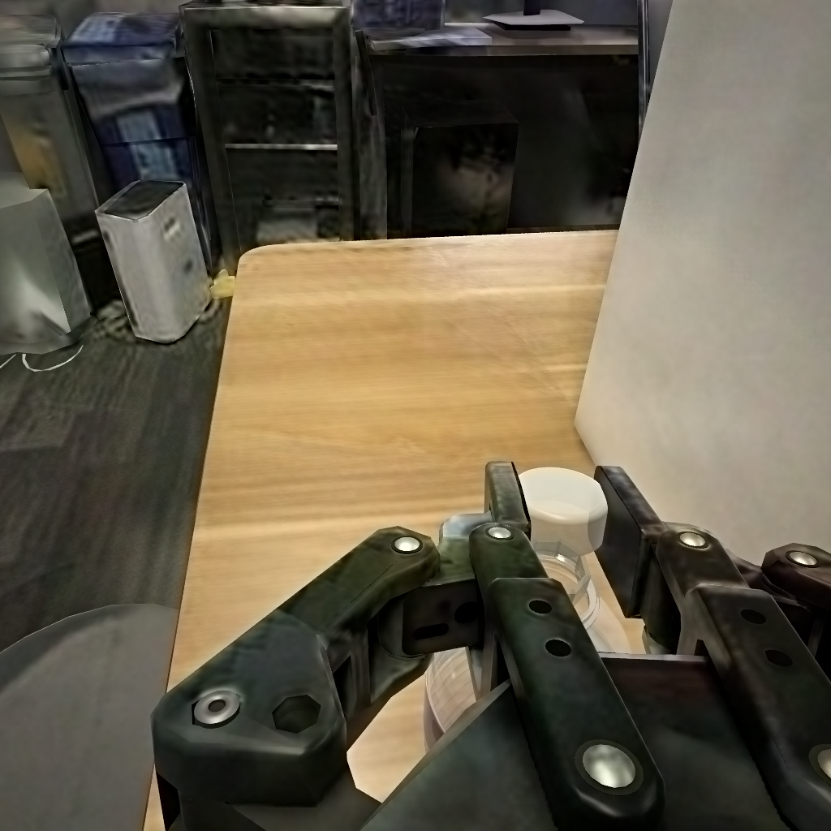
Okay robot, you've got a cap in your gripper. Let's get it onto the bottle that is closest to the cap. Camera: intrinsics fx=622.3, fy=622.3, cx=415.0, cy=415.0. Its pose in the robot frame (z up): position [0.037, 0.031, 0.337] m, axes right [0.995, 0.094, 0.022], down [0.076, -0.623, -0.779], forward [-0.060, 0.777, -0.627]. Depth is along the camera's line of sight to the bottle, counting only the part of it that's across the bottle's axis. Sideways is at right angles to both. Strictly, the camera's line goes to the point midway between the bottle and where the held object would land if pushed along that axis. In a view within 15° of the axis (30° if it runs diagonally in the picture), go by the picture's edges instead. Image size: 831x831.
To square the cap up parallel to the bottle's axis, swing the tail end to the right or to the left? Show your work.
Leading end at (554, 526)
10 mm back along its center line: (558, 494)
If it were straight, that would be at (560, 500)
The difference has a component of 3.6 px to the left
At about 4.09 px/mm, that's 3.6 / 4.09 = 0.9 mm
Its tail end leans asin(0.9 / 10) = 5° that way, so its leading end points to the right
Answer: right

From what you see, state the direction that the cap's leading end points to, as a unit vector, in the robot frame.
[0.03, -0.23, -0.97]

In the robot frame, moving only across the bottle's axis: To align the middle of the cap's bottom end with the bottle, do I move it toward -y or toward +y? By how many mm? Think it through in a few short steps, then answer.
Move to the right ≈ 2.2 mm, along [0.97, -0.26, 0.00]
Move further from the camera ≈ 0.0 mm, along [0.26, 0.97, 0.00]
y: 2.2 × -0.26 + 0.0 × 0.97 = -0.6 mm
Answer: -y, 0.6 mm

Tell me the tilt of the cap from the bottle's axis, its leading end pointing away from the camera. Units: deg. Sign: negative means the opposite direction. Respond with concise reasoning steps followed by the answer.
If it were straight, the cap would be seen about 43° from end-on
It's seen about 56° from end-on
Its tail end leans 56 - 43 = 13° further from the camera, so its leading end points nearer to the camera
Answer: -13

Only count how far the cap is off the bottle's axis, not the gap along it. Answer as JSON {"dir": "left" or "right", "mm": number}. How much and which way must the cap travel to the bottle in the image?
{"dir": "right", "mm": 2.2}

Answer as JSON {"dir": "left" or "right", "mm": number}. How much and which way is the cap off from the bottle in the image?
{"dir": "left", "mm": 2.2}

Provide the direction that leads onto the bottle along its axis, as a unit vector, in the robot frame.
[0.00, 0.00, -1.00]

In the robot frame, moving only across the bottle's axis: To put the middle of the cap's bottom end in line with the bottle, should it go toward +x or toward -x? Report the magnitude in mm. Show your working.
Move to the right ≈ 2.2 mm, along [0.97, -0.26, 0.00]
Move further from the camera ≈ 0.0 mm, along [0.26, 0.97, 0.00]
x: 2.2 × 0.97 + 0.0 × 0.26 = 2.1 mm
Answer: +x, 2.1 mm
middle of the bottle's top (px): (553, 564)
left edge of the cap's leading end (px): (506, 516)
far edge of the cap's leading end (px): (561, 501)
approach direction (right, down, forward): [-0.02, 0.78, 0.63]
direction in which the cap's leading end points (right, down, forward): [-0.01, 0.90, 0.43]
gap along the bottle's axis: 14.6 mm
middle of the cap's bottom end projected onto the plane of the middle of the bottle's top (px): (545, 562)
